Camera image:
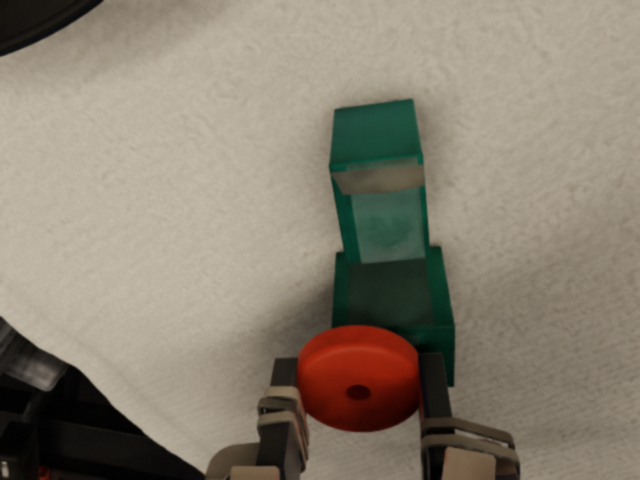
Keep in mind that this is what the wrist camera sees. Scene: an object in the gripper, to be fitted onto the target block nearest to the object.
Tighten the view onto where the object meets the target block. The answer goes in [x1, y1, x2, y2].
[180, 130, 530, 480]
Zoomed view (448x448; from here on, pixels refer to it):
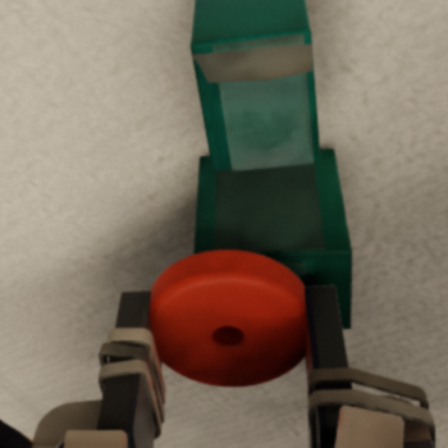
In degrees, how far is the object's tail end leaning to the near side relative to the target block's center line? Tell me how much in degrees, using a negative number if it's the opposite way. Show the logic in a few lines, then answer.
If it were straight, the object would be seen about 48° from end-on
It's seen about 48° from end-on
Its tail end leans 48 - 48 = 0°
So: 0
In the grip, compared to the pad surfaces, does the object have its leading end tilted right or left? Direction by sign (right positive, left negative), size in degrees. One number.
1
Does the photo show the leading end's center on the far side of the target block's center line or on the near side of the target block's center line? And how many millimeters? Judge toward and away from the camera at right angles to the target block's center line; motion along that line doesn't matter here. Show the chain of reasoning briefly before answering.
Leading end at (229,304), target block at (274,298)
Gap along the axis ≈ 4.5 mm
Pushed straight on, it lands at (229,289)
Its miss has a component of 9.5 px to the near side
Scale that way ≈ 3.02 px/mm
Offset = 9.5 / 3.02 = 3.1 mm
So: Near side, 3.1 mm
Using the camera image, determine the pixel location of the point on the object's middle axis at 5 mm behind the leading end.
(228,322)
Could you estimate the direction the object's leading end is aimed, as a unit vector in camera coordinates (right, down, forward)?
[0.07, -0.58, 0.81]
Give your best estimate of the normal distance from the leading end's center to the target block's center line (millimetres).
10.7 mm
